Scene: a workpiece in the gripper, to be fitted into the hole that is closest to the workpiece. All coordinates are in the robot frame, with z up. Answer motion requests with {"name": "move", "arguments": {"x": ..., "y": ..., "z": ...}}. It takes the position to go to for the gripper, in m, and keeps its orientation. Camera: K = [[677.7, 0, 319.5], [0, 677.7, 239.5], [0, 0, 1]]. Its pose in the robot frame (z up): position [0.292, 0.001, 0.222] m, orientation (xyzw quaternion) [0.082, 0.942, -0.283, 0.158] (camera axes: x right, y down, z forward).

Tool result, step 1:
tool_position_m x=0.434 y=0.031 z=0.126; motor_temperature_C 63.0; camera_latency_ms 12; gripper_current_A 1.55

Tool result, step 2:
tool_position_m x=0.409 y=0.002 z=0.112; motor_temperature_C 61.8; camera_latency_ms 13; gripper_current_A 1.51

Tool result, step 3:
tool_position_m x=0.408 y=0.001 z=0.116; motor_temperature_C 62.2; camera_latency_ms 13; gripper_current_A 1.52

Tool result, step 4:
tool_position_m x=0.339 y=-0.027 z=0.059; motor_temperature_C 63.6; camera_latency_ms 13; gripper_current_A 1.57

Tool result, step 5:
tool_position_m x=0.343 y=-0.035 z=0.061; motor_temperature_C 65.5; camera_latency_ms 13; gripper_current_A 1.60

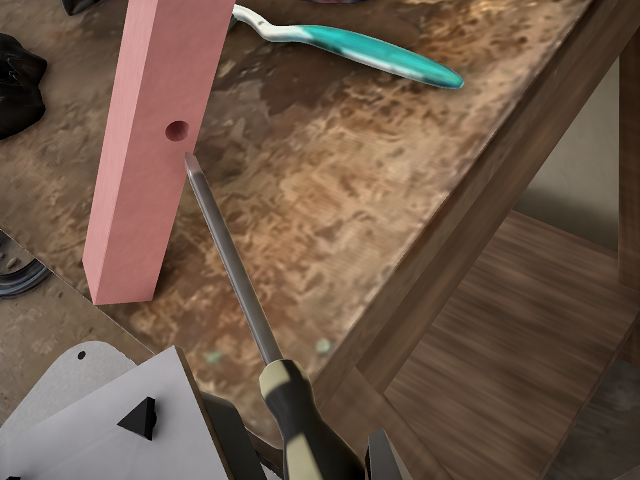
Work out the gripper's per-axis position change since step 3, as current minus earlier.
x=-0.065 y=-0.036 z=-0.055
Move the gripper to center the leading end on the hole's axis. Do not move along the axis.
{"name": "move", "arguments": {"x": 0.342, "y": -0.035, "z": 0.064}}
